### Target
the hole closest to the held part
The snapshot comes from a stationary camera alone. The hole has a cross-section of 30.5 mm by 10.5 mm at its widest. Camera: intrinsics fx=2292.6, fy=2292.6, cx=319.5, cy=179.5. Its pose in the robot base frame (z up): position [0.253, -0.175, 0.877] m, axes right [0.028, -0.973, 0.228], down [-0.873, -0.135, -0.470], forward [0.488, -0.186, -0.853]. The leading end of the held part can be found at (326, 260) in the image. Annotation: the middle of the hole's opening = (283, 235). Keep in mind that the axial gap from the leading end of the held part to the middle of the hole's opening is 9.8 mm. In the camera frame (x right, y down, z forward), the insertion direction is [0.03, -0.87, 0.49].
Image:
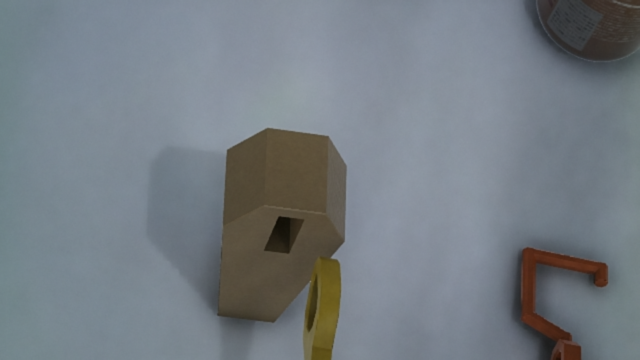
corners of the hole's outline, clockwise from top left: (278, 216), (304, 219), (288, 253), (263, 250)
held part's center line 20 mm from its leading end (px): (322, 306)
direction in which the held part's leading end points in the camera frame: [0.08, -0.88, 0.47]
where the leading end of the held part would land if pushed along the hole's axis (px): (327, 239)
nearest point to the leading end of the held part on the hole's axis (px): (283, 257)
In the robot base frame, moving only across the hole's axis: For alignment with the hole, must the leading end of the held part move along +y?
yes
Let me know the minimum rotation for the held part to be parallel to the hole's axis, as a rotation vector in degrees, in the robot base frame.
[0, 2, 3]
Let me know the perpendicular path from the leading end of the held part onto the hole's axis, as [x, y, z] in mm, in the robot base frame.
[0.0, 17.4, -1.7]
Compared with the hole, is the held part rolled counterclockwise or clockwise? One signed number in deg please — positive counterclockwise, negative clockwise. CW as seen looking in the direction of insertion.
-1
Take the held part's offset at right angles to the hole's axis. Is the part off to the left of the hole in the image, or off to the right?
It's off to the right.
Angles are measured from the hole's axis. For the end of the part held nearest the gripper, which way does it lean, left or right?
left
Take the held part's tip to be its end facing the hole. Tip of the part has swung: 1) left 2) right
2
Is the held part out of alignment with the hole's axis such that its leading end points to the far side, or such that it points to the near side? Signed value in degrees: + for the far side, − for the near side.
-1
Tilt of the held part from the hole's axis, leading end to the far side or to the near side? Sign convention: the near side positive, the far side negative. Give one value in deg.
1
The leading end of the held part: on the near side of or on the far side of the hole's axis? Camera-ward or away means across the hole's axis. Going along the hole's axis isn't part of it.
far side
